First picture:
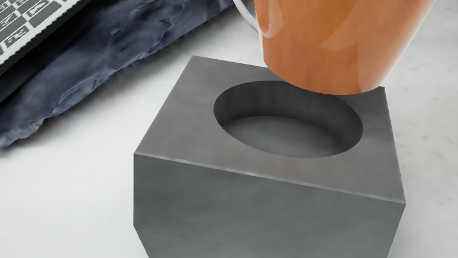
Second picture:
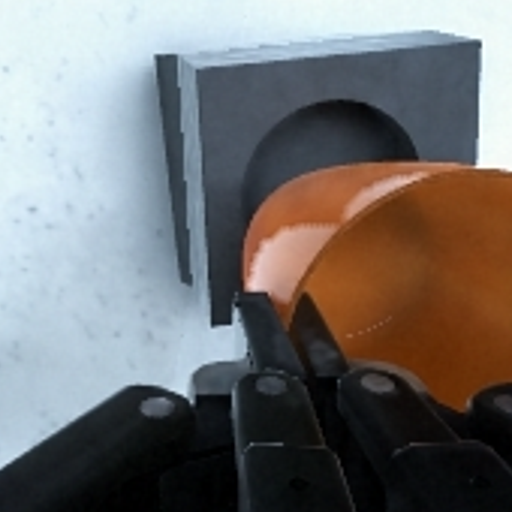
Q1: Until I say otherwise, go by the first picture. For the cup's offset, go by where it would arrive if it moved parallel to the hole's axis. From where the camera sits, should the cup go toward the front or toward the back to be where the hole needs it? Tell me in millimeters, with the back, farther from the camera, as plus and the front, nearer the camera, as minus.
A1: -12 mm

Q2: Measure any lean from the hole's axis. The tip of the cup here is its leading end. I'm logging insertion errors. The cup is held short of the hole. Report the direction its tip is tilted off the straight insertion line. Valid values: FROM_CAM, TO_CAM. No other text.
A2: FROM_CAM

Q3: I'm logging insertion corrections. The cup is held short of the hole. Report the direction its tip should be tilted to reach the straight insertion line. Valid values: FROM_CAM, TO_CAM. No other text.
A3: TO_CAM

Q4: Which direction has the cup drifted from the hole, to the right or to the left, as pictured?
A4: It has drifted to the right.
